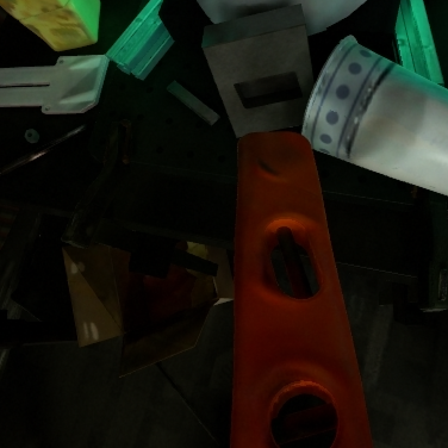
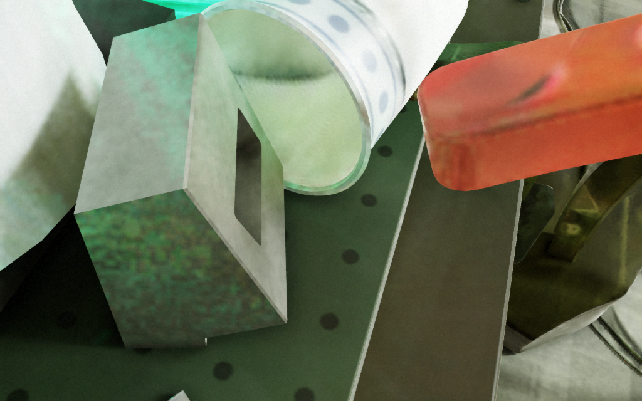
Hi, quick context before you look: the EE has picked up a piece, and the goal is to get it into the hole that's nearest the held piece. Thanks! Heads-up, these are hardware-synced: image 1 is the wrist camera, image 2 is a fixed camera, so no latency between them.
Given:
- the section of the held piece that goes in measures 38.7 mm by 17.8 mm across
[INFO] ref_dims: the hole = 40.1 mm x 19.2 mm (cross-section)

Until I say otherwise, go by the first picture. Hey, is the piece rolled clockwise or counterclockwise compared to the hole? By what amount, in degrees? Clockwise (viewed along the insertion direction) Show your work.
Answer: Across its leading end, its midline runs from (249, 143) to (298, 142)
Matched to the hole, that would run from (250, 148) to (298, 138)
So it's rolled about 13° clockwise
Answer: clockwise, 13°
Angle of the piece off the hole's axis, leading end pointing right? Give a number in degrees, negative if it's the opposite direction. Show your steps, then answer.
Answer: Leading end at (274, 143)
50 mm back along its center line: (281, 217)
If it were straight, that would be at (280, 217)
The difference has a component of 0.9 px right
At about 2.24 px/mm, that's 0.9 / 2.24 = 0.4 mm
Its rear end leans asin(0.4 / 50) = 0° that way
Answer: 0
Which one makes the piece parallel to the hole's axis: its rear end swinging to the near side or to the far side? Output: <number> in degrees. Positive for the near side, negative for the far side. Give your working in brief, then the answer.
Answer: If it were straight, the piece would be seen about 41° from end-on
It's seen about 41° from end-on
Its rear end leans 41 - 41 = 0°
Answer: 0
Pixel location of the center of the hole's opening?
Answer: (268, 90)
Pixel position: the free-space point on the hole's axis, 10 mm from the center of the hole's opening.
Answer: (269, 100)
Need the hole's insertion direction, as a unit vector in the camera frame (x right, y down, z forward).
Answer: [-0.07, -0.78, 0.62]
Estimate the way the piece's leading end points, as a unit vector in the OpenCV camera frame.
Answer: [-0.08, -0.78, 0.62]
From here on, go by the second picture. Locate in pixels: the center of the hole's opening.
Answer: (249, 175)
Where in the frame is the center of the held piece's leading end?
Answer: (423, 133)
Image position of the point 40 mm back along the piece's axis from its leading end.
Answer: (581, 96)
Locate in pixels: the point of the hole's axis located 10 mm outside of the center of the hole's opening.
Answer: (283, 167)
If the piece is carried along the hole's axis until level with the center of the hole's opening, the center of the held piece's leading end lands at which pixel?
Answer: (249, 174)
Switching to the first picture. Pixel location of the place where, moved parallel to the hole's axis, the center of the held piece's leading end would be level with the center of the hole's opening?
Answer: (270, 90)
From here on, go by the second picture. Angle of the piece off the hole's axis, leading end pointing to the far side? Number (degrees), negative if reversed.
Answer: 0
